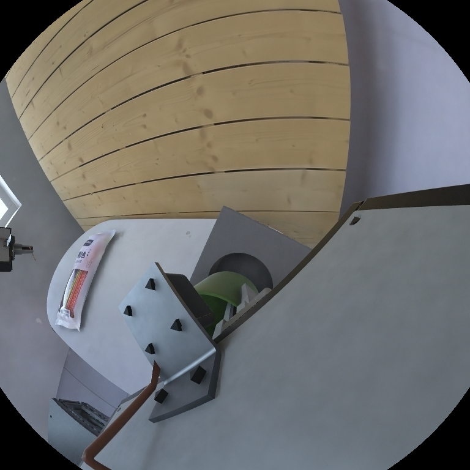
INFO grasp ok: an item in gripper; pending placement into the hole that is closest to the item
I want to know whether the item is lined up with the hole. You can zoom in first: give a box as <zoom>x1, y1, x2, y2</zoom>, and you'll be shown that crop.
<zoom>160, 220, 320, 380</zoom>
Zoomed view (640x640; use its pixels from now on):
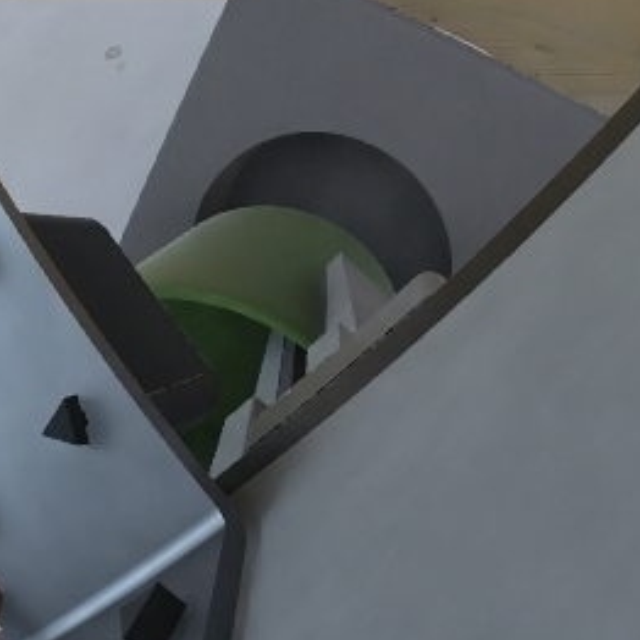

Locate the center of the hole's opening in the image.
(316, 264)

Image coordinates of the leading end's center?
(270, 333)

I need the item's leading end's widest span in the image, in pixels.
260 px

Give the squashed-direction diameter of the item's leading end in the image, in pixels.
238 px

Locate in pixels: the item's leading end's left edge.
(146, 322)

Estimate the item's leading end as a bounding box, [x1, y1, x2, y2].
[145, 205, 402, 447]

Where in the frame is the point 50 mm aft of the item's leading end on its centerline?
(231, 401)

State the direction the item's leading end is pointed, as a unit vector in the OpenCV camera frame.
[0.14, 0.02, 0.99]

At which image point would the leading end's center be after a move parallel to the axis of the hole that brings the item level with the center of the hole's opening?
(278, 323)

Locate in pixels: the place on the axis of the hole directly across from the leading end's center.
(309, 272)

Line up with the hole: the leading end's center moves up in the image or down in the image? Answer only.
up

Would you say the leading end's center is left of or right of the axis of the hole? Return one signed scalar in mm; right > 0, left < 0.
-11.6

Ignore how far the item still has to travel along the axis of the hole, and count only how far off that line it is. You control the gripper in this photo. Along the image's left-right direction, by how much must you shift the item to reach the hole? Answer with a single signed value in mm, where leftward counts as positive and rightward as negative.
-11.6 mm

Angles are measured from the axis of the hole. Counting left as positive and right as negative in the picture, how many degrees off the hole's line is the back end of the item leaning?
-6°

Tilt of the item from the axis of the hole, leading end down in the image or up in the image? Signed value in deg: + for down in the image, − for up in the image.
+2
